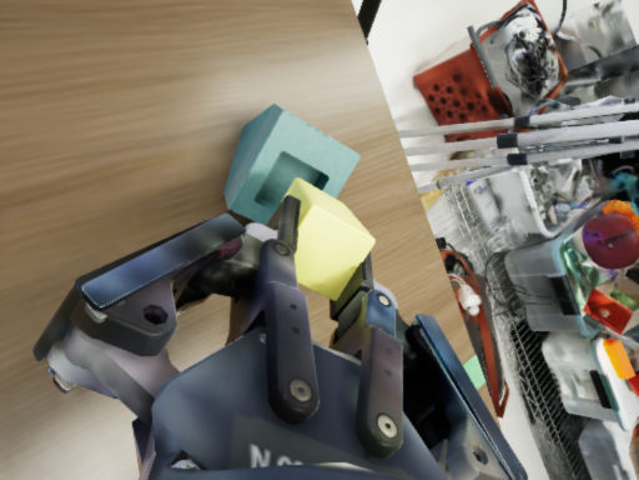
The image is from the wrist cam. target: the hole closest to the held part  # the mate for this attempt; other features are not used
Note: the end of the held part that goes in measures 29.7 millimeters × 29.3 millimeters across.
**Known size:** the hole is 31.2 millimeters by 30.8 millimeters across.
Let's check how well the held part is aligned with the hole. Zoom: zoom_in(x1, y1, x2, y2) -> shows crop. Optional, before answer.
zoom_in(170, 90, 390, 310)
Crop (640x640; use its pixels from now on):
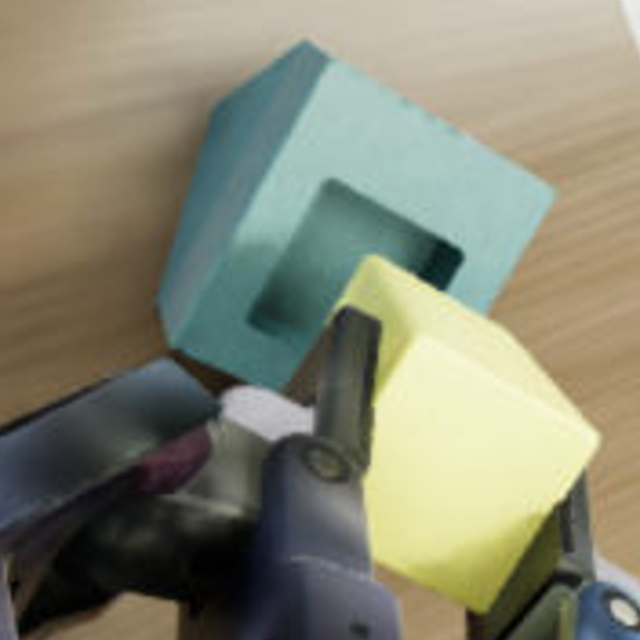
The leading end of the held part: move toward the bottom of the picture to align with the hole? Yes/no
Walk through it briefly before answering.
Leading end at (397, 367), hole at (356, 287)
Gap along the axis ≈ 25.2 mm
Pushed straight in, it lands at (367, 323)
Its miss has a component of 36.7 px toward the bottom of the picture
Scale that way ≈ 5.19 px/mm
Offset = 36.7 / 5.19 = 7.1 mm
Answer: no
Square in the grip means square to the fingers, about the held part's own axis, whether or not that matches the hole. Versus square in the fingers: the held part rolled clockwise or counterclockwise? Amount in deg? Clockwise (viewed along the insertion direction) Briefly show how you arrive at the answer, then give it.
Across its leading end, its midline runs from (353, 440) to (443, 293)
Square in the fingers, that would run from (354, 440) to (442, 292)
So it's rolled about 1° clockwise
Answer: 1 degree clockwise
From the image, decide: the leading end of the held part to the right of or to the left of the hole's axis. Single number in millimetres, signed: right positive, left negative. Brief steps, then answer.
Leading end at (397, 367), hole at (356, 287)
Gap along the axis ≈ 25.2 mm
Pushed straight in, it lands at (367, 323)
Its miss has a component of 10.0 px right
Scale that way ≈ 5.31 px/mm
Offset = 10.0 / 5.31 = 1.9 mm
Answer: 1.9
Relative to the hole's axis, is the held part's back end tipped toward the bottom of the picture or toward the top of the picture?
up
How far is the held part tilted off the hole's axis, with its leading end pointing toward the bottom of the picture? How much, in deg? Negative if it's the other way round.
5
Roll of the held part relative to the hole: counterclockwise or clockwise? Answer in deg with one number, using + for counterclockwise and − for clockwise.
-1
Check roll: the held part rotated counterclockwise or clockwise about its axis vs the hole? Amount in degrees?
1 degree clockwise
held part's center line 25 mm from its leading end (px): (417, 408)
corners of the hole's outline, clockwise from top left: (326, 173), (468, 252), (385, 394), (242, 323)
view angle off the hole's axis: 19 degrees
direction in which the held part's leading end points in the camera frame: [-0.15, -0.30, 0.94]
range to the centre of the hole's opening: 26.2 cm
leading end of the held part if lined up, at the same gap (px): (386, 328)
